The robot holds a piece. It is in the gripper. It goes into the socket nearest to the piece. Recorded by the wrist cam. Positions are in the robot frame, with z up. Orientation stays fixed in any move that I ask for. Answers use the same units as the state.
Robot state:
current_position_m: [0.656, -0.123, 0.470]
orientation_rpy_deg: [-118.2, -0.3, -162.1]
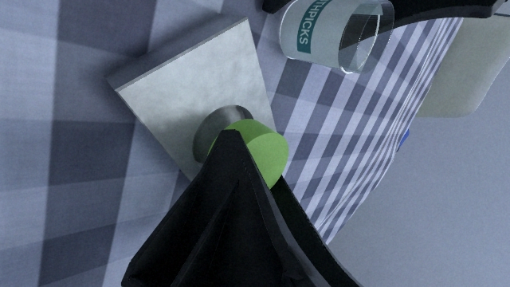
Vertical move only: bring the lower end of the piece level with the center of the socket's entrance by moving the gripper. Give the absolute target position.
[0.656, -0.123, 0.452]
